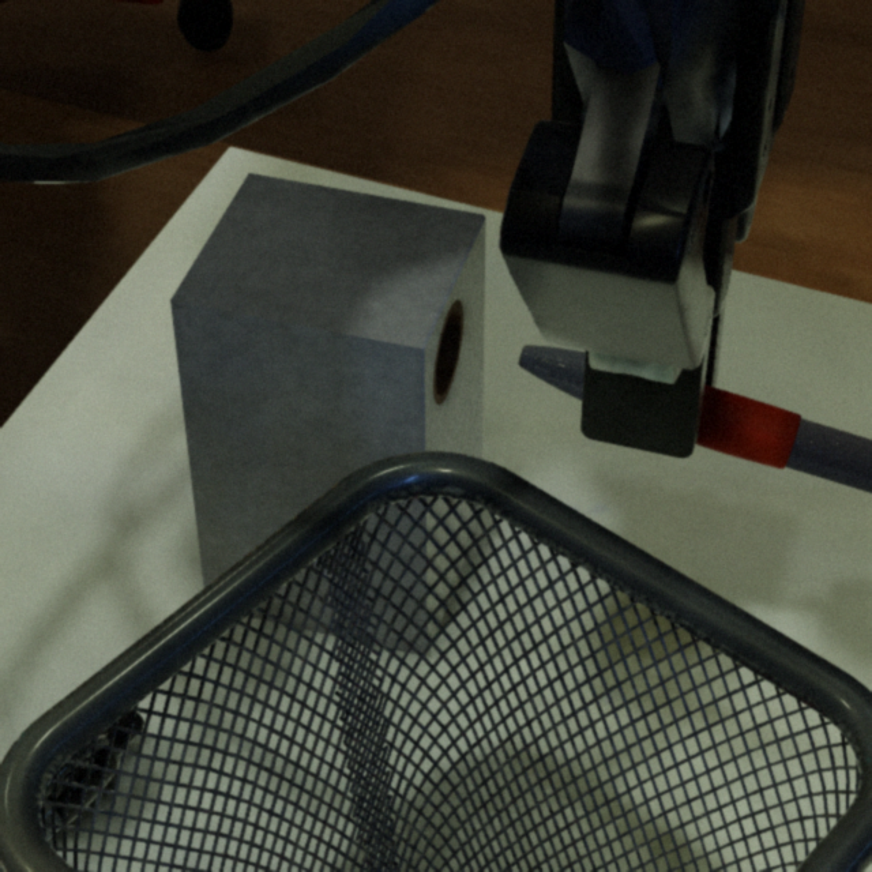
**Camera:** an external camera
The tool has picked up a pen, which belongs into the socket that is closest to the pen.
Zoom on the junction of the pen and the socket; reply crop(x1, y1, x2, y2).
crop(390, 230, 600, 440)
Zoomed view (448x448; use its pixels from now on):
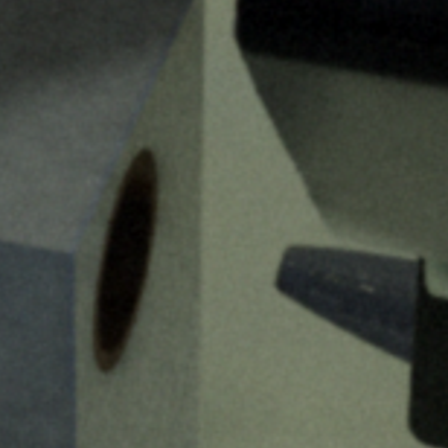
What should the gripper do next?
Tilt the pen's back end 7° up in the image and 6° closer to the camera, pivoting on its leading end. Shift the pen 2.2 mm down in the image and 5.6 mm closer to the camera. Then guide it straight in.
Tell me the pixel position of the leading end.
(280, 266)
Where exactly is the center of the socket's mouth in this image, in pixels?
(125, 261)
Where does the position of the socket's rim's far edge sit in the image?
(145, 264)
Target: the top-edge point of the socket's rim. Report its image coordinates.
(143, 168)
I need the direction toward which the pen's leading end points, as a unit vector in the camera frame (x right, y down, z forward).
[-0.95, -0.31, 0.11]
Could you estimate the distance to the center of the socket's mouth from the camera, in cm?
40.3 cm
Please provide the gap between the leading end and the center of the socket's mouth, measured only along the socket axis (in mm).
12.9
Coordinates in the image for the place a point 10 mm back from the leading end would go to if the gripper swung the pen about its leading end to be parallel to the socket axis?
(388, 287)
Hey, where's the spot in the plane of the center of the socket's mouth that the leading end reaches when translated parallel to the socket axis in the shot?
(143, 240)
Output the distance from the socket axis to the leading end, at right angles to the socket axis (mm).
6.0
